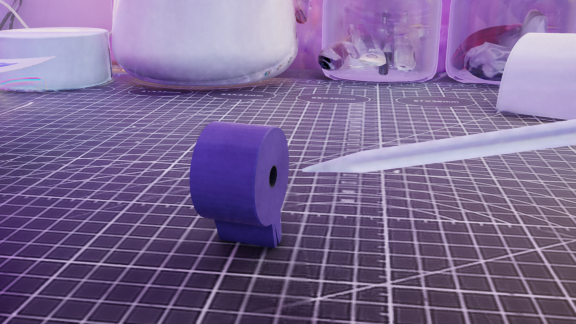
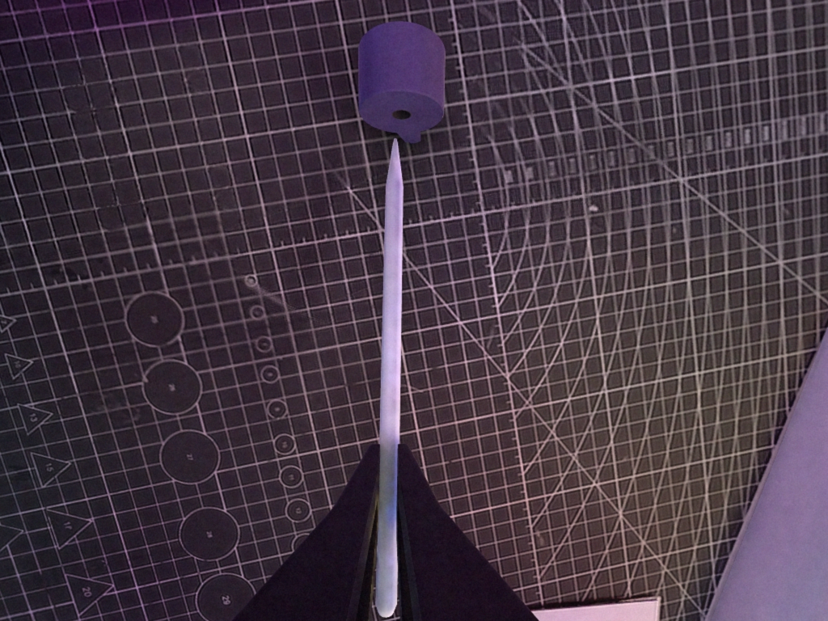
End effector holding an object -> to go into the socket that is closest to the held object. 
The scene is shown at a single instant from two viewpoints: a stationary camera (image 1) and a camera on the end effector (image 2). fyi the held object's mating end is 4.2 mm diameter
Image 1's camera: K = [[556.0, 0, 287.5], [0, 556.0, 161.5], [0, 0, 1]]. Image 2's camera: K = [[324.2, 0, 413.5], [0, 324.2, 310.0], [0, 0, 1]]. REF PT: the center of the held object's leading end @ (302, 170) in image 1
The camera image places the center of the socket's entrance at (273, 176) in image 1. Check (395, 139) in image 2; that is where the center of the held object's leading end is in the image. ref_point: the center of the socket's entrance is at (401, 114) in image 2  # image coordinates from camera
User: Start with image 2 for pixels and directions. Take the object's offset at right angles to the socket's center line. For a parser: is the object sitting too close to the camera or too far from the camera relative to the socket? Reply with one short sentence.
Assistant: It is too close to the camera.
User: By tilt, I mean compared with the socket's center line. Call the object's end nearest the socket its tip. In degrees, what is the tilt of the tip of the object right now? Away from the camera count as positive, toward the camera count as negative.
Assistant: +14°
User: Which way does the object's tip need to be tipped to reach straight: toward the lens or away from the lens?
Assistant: Toward the lens, by 14°.
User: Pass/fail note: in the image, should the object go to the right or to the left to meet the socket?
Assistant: To the right
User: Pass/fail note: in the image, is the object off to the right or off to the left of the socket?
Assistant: Off to the left
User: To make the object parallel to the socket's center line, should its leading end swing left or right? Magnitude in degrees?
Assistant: 1° left
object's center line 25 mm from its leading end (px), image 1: (383, 159)
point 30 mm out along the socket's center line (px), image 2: (401, 197)
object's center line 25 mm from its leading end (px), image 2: (394, 203)
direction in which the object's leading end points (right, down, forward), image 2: [0.01, -0.99, 0.15]
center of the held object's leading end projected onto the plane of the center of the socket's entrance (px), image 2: (395, 108)
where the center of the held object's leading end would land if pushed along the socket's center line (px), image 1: (270, 166)
